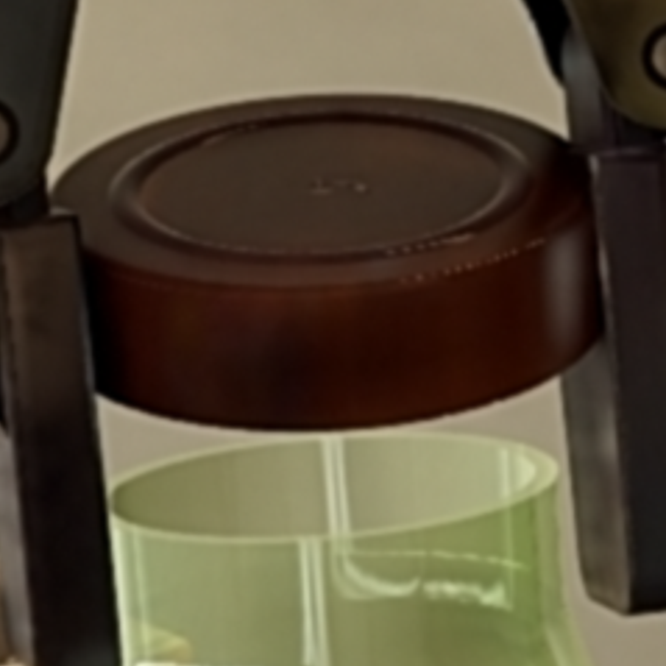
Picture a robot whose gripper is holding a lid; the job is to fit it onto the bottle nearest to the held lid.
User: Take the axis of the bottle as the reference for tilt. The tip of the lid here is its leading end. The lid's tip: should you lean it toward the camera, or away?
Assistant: toward
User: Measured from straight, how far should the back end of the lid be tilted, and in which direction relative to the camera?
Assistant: 10°, away from the camera
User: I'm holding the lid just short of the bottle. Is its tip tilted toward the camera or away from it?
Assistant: Away from the camera.
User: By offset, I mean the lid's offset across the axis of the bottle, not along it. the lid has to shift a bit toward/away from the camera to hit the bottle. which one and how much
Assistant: toward, 8.2 mm
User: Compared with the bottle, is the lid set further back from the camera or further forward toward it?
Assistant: Further back
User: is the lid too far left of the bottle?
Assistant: no
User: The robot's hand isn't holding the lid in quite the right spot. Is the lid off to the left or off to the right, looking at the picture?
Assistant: It's off to the right.
